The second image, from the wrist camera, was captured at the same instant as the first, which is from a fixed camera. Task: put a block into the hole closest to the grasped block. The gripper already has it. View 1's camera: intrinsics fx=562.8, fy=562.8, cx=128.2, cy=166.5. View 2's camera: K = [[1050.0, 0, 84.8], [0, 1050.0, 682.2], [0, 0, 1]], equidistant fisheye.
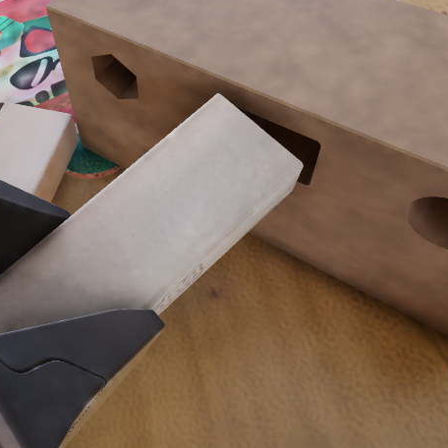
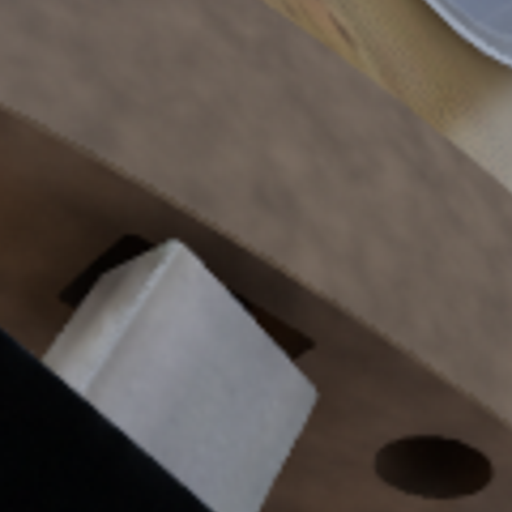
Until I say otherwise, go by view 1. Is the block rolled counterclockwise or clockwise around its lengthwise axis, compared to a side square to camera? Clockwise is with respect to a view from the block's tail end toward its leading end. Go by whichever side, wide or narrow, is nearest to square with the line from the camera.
Counterclockwise

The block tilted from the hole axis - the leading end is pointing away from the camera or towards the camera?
Towards

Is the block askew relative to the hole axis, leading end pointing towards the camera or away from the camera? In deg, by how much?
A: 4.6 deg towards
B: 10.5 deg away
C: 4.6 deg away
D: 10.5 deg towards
D

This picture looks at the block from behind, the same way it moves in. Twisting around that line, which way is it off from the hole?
Clockwise.

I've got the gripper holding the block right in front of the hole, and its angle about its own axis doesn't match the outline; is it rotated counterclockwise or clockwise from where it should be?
It's rotated 7.5° clockwise from where it should be.

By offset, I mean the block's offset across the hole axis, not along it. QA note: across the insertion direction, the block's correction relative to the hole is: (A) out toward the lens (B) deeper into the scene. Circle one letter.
B

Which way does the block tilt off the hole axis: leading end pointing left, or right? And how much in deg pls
12.3 deg right
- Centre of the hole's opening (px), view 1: (260, 142)
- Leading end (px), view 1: (255, 142)
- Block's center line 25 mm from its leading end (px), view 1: (173, 214)
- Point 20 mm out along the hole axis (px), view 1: (217, 203)
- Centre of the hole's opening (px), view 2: (186, 319)
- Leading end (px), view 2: (210, 333)
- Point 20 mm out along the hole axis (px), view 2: (156, 464)
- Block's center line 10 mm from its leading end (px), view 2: (171, 397)
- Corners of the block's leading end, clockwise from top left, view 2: (98, 275), (178, 236), (322, 395), (237, 416)
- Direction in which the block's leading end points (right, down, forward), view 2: [0.47, -0.84, 0.28]
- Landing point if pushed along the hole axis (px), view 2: (216, 302)
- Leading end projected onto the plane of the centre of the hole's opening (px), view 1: (264, 128)

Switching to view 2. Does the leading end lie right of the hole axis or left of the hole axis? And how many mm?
3 mm right

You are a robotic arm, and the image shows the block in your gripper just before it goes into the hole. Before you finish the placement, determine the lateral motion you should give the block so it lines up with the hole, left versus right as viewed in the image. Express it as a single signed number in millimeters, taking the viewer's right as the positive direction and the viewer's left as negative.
-3 mm
